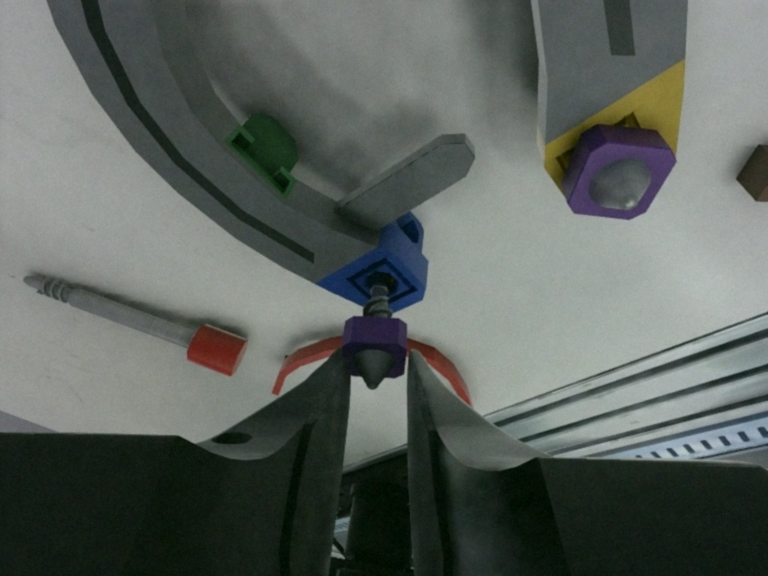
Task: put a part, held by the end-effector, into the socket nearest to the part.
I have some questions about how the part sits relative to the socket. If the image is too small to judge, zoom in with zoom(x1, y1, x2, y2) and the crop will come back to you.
zoom(330, 250, 430, 350)
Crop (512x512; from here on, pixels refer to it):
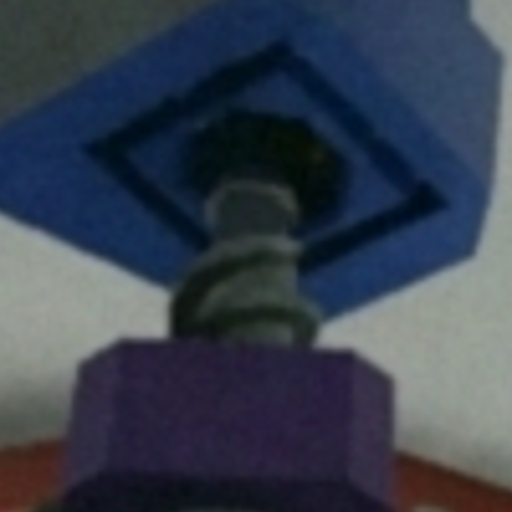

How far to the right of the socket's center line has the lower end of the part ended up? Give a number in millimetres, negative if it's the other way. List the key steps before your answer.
Leading end at (253, 185), socket at (262, 177)
Gap along the axis ≈ 0.5 mm
Pushed straight in, it lands at (254, 181)
Its miss has a component of 6.9 px to the left
Scale that way ≈ 13.17 px/mm
Offset = 6.9 / 13.17 = 0.5 mm
Answer: -0.5

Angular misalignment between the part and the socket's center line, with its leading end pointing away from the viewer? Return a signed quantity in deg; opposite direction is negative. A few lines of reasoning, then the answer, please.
If it were straight, the part would be seen about 45° from end-on
It's seen about 47° from end-on
Its tail end leans 47 - 45 = 2° away from the viewer, so its leading end points toward the viewer
Answer: -2

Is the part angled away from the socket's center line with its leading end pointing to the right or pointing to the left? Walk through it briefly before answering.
Leading end at (253, 185)
20 mm back along its center line: (238, 396)
If it were straight, that would be at (213, 387)
The difference has a component of 26.6 px to the right
At about 14.44 px/mm, that's 26.6 / 14.44 = 1.8 mm
Its tail end leans asin(1.8 / 20) = 5° that way, so its leading end points to the left
Answer: left

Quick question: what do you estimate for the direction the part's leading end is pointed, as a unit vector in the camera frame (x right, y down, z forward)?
[0.05, -0.74, 0.68]

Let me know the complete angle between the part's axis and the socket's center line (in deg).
6 deg
